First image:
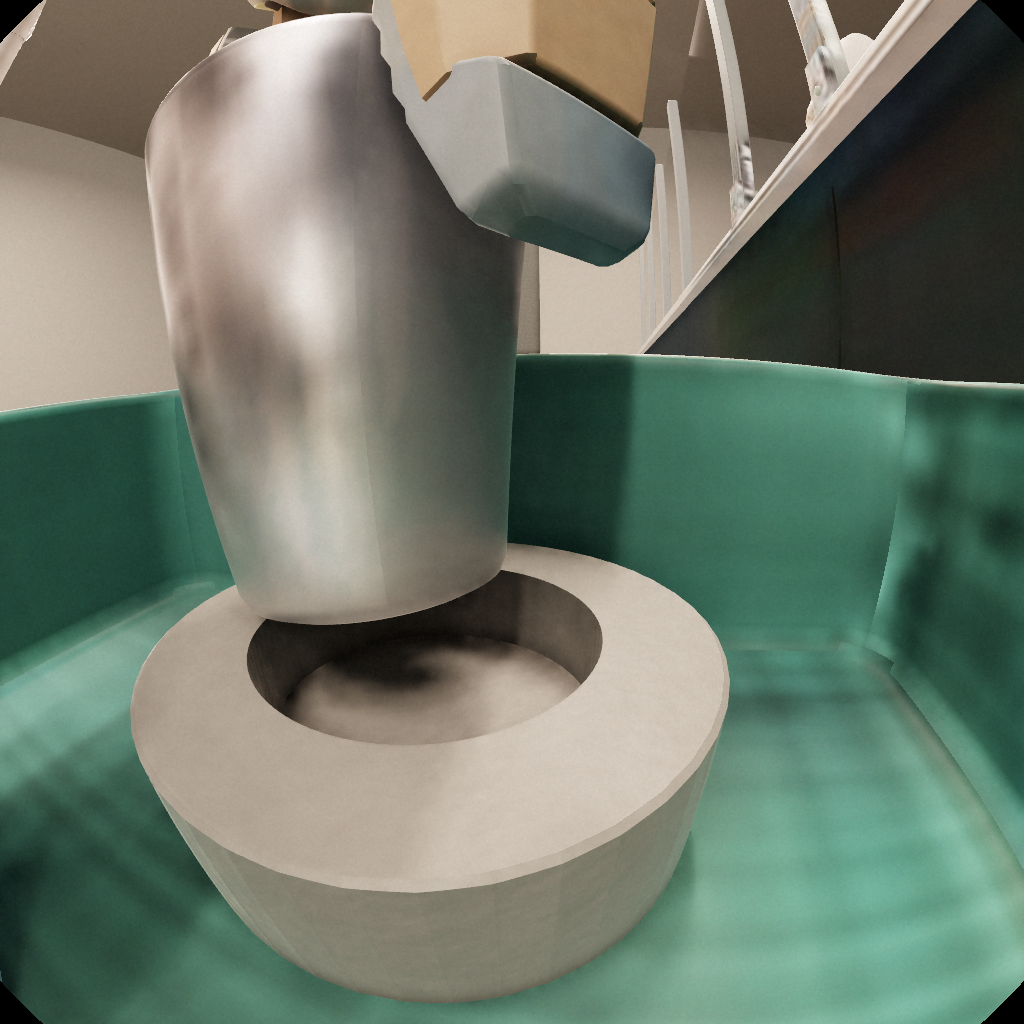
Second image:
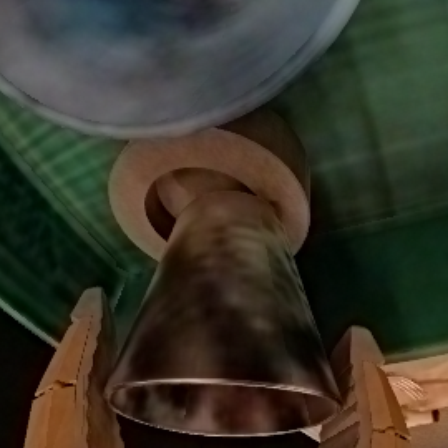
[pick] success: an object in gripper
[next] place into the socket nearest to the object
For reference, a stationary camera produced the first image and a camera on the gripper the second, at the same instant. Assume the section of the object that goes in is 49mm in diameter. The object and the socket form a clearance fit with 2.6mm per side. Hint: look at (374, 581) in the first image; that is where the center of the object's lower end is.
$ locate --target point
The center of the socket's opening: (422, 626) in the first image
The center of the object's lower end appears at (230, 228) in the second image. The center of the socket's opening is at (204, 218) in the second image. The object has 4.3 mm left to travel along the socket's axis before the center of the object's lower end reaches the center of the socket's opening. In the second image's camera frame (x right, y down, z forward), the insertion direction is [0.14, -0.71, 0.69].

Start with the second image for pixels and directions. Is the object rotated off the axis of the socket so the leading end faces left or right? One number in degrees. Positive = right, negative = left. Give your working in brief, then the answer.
Leading end at (230, 228)
50 mm back along its center line: (225, 338)
If it were straight, that would be at (205, 336)
The difference has a component of 19.4 px right
At about 3.02 px/mm, that's 19.4 / 3.02 = 6.4 mm
Its back end leans asin(6.4 / 50) = 7° that way, so its leading end points left
Answer: -7
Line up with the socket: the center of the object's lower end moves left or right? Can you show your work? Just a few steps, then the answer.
Leading end at (230, 228), socket at (204, 218)
Gap along the axis ≈ 4.3 mm
Pushed straight in, it lands at (231, 221)
Its miss has a component of 27.4 px right
Scale that way ≈ 2.34 px/mm
Offset = 27.4 / 2.34 = 11.7 mm
Answer: left
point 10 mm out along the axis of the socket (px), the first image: (416, 565)
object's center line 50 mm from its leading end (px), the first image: (342, 284)
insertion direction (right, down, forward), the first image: [0.01, 0.97, 0.24]
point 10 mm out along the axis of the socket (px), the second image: (198, 235)
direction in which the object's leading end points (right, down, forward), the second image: [0.01, -0.72, 0.69]
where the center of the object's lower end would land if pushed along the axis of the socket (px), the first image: (376, 604)
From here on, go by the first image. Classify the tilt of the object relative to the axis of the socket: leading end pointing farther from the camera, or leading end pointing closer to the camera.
closer
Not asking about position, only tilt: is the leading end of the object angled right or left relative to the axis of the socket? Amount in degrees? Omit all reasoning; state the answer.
right, 4°
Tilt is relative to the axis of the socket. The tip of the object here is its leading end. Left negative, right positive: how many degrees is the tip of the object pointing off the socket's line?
4°
